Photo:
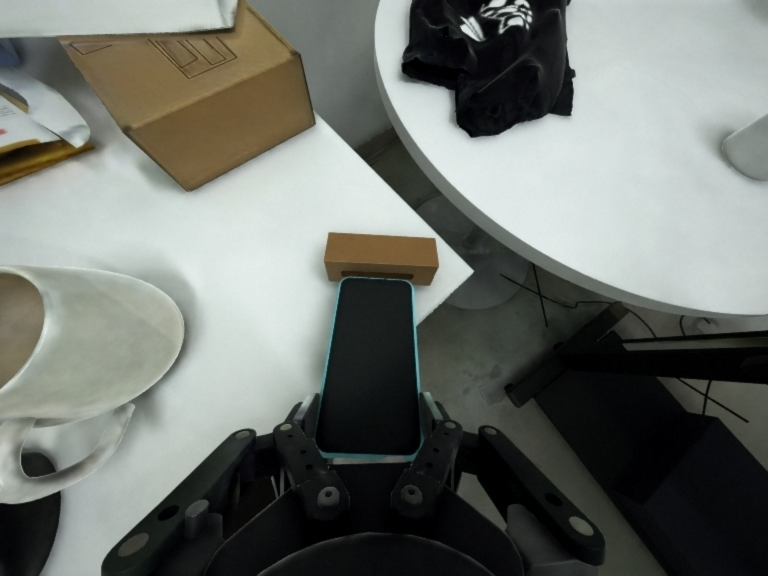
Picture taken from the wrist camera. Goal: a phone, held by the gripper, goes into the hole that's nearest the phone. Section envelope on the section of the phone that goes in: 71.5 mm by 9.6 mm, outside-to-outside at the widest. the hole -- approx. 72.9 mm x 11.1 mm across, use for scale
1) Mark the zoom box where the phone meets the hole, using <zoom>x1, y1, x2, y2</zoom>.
<zoom>190, 220, 500, 530</zoom>
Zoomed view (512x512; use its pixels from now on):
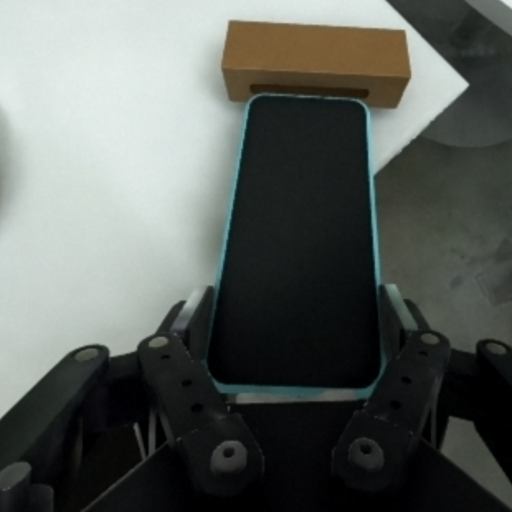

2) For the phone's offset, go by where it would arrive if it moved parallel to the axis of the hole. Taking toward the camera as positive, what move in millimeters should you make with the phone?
-4 mm

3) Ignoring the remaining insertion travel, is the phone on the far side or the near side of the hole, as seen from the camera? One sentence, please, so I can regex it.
It is on the near side.

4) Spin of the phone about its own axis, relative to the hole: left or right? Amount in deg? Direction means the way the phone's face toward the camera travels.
1 degree left

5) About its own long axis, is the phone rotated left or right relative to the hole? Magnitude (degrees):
1 degree left

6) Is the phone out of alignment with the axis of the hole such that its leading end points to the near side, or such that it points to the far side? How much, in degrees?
5 degrees to the far side
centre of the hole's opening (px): (309, 91)
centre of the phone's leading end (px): (308, 98)
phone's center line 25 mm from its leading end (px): (306, 134)
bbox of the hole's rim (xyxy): [249, 83, 368, 98]
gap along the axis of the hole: 7 mm
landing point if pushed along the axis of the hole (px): (308, 88)
